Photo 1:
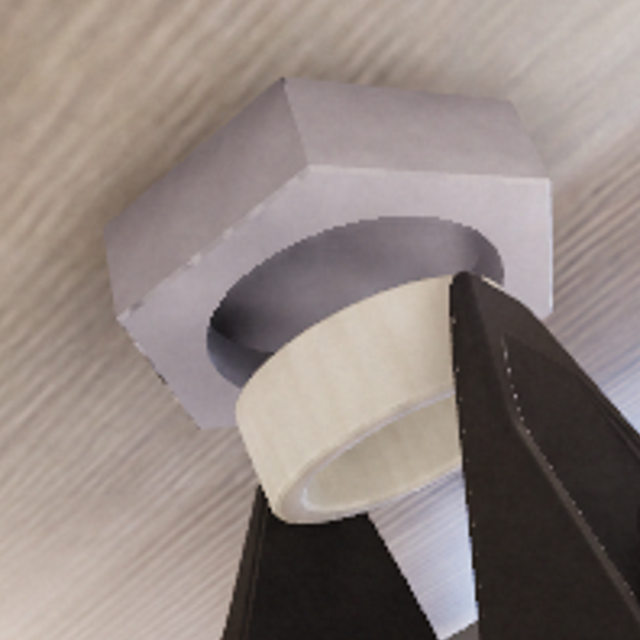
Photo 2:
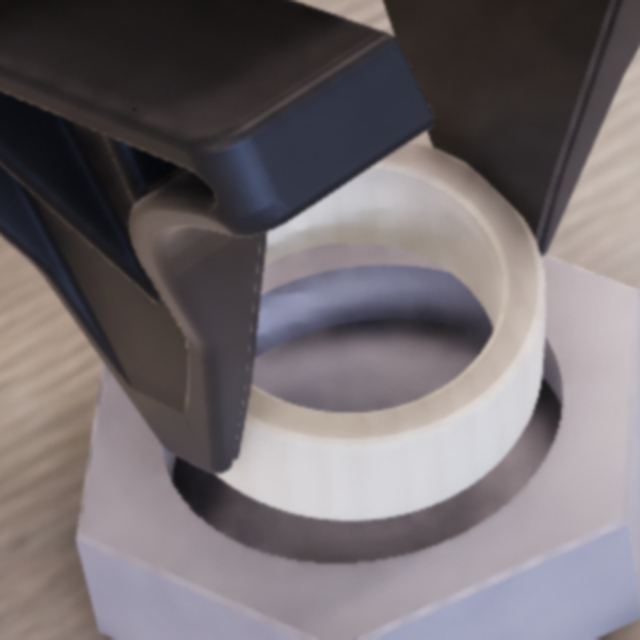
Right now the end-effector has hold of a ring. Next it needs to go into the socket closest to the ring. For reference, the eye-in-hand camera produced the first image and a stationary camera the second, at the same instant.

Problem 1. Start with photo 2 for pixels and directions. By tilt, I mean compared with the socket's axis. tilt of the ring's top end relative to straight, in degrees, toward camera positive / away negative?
+10°
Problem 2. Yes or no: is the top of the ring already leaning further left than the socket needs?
no
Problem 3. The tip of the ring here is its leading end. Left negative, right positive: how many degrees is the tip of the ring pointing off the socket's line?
-6°
